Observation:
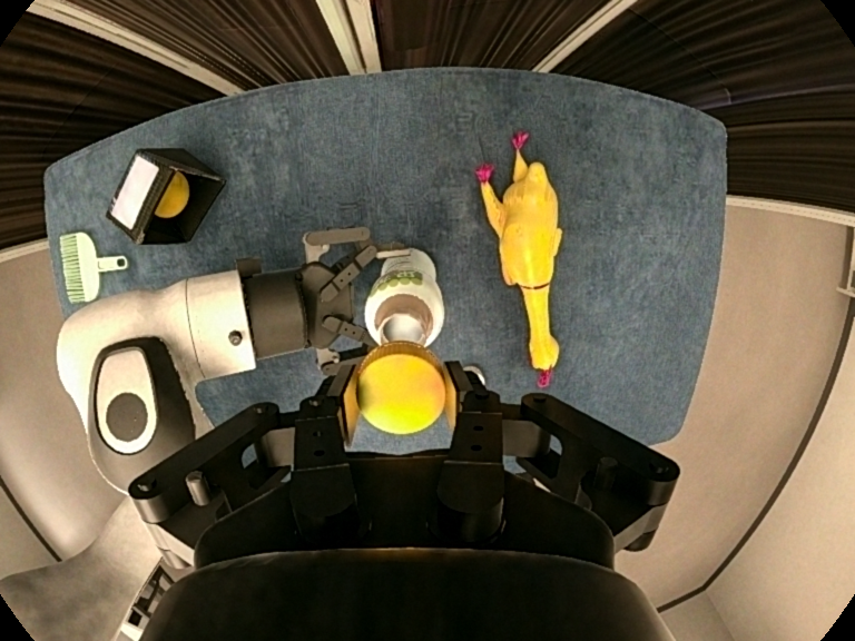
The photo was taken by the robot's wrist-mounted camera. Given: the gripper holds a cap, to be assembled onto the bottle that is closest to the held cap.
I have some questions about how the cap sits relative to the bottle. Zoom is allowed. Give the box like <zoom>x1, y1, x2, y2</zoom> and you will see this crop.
<zoom>260, 250, 490, 480</zoom>
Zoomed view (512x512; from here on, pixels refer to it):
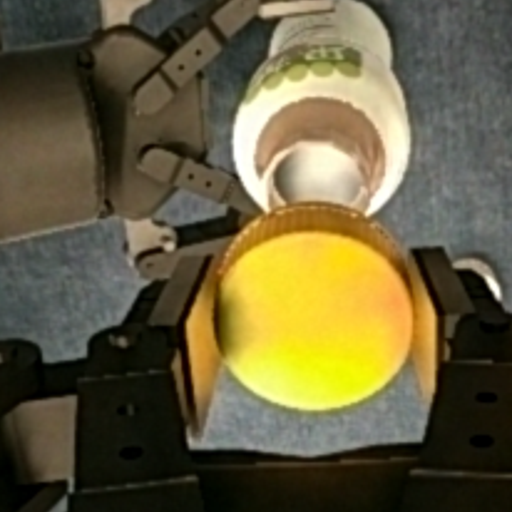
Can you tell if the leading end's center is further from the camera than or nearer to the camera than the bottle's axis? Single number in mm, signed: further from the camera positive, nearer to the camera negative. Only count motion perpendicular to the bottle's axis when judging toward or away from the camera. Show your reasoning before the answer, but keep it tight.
Leading end at (314, 289), bottle at (316, 193)
Gap along the axis ≈ 75.8 mm
Pushed straight on, it lands at (318, 165)
Its miss has a component of 27.3 px nearer to the camera
Scale that way ≈ 3.14 px/mm
Offset = 27.3 / 3.14 = 8.7 mm
Answer: -8.7
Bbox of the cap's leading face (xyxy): [220, 200, 408, 369]
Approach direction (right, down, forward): [-0.05, -0.32, 0.94]
